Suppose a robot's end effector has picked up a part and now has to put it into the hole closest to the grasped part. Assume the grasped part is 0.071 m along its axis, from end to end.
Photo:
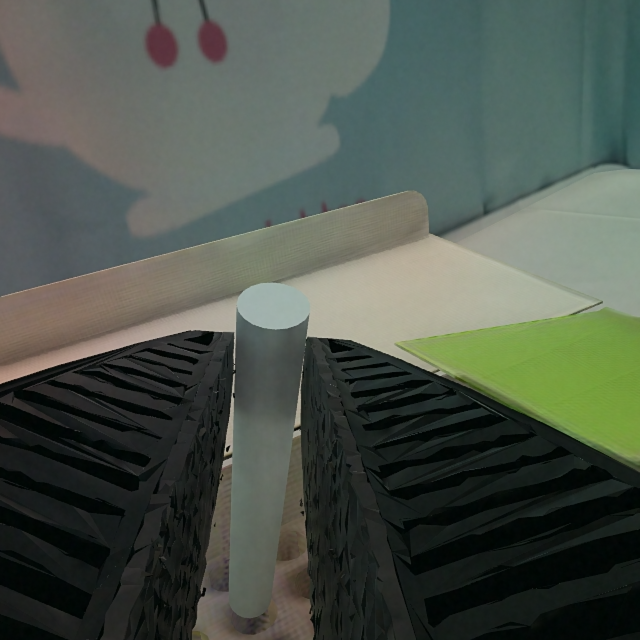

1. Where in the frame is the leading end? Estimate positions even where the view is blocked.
(249, 598)

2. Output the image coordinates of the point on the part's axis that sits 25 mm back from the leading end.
(255, 523)

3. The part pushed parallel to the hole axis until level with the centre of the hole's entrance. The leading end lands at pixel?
(253, 615)

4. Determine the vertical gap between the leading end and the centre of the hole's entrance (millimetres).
4.5

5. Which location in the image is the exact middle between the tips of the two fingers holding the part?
(268, 365)

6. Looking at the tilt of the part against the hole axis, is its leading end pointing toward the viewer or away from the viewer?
away

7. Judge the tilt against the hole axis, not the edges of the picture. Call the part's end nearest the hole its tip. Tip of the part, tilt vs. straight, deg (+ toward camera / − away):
-19°

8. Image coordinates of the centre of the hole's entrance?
(254, 614)

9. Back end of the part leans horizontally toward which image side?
Right

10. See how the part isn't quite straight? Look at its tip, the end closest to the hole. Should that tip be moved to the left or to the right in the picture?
Right

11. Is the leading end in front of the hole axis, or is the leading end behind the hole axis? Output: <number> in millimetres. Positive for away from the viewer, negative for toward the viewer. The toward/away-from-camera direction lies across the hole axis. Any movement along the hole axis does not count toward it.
-0.1

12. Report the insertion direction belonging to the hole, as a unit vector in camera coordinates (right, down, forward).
[0.11, 0.91, 0.40]
